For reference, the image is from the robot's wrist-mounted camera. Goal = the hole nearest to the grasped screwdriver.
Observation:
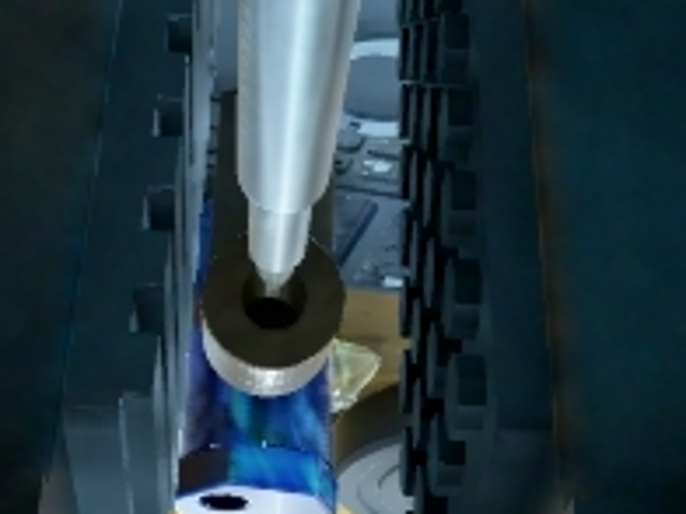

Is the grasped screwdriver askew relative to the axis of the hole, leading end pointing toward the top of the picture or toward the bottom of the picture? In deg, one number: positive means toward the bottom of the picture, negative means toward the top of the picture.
+4
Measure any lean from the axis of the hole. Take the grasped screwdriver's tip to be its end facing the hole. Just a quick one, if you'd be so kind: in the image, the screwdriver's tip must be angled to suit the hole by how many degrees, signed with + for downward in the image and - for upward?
-4°
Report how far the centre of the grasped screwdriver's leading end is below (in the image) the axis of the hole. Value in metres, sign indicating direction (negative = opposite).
+0.001
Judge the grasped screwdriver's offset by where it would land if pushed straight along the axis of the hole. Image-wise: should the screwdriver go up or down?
Up
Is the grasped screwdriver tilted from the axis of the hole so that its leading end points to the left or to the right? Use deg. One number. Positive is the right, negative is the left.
+1
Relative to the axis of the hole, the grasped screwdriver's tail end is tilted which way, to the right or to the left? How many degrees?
1 degree left
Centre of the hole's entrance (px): [273, 297]
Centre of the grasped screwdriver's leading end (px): [273, 284]
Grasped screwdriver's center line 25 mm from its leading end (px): [278, 229]
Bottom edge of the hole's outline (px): [273, 330]
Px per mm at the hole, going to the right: 6.4
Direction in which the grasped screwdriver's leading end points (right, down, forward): [-0.03, 0.40, 0.91]
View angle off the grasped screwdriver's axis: 17 degrees
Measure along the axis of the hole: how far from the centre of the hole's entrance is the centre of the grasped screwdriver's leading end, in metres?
Hard to tell when looking along the axis: roughly 0.004 to 0.028 m. A look from the side would settle it.
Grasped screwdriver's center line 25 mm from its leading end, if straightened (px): [281, 243]
